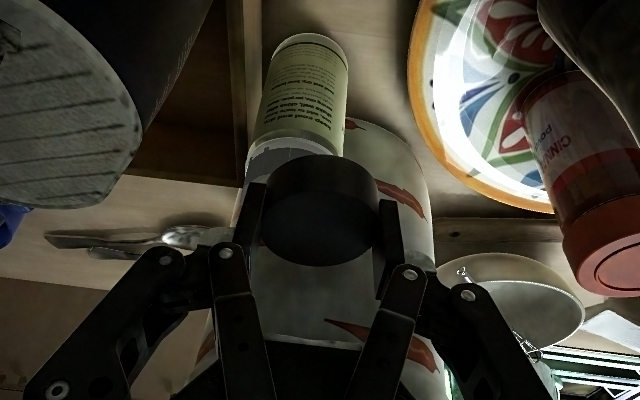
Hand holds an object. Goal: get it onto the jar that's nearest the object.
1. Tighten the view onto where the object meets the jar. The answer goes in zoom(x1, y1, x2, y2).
zoom(170, 0, 460, 290)
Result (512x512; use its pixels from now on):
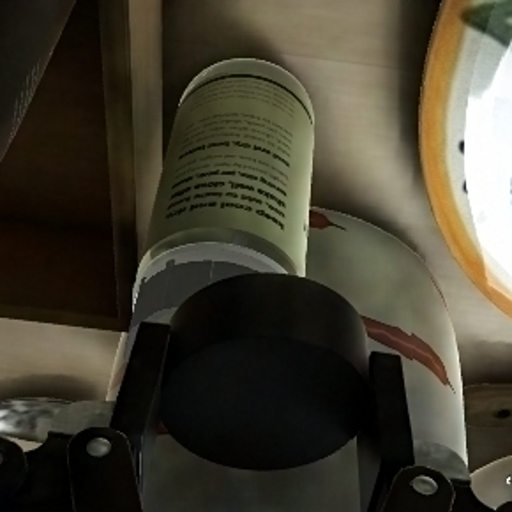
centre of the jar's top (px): (209, 364)
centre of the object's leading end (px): (265, 347)
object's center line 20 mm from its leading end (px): (263, 411)
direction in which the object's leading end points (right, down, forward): [0.03, -0.73, 0.68]
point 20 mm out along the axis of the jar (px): (199, 427)
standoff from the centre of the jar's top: 2 mm
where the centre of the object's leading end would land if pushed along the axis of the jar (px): (266, 341)
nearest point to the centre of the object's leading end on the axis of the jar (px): (208, 370)
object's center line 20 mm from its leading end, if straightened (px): (258, 414)

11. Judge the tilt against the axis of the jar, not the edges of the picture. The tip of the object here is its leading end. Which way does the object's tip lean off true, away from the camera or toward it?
Away

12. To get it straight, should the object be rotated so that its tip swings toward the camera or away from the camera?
Toward the camera

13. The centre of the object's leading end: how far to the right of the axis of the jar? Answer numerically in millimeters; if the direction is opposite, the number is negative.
13

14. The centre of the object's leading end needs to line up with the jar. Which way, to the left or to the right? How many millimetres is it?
left, 13 mm

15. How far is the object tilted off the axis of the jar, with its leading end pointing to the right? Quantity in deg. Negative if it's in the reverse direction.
-2.6

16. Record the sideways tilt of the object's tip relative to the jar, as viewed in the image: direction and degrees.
Left, 2.6°

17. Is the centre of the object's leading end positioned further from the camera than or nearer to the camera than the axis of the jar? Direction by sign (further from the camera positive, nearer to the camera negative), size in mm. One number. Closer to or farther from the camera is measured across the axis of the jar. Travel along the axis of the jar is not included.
-12

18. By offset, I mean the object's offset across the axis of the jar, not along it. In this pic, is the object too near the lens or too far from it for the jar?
Too near
